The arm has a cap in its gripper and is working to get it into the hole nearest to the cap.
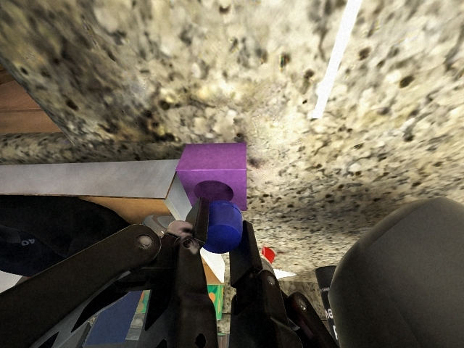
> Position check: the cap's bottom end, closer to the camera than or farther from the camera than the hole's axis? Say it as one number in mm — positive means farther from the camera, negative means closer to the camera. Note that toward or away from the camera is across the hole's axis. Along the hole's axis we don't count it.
+1

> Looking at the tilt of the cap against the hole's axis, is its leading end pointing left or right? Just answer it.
Left

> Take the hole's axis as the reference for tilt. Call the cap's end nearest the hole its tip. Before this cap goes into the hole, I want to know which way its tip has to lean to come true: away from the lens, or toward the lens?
Toward the lens

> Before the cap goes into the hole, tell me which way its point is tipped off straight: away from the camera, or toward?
Away
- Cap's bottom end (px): (220, 216)
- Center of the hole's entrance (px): (213, 193)
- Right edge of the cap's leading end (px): (241, 218)
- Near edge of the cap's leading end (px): (222, 198)
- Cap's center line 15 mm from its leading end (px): (220, 232)
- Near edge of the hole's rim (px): (215, 180)
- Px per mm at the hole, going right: 1.2
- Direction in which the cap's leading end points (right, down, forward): [-0.06, -0.43, 0.90]
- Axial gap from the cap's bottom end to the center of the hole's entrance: 20 mm
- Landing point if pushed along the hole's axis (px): (223, 195)
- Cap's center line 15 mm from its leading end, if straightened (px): (218, 236)
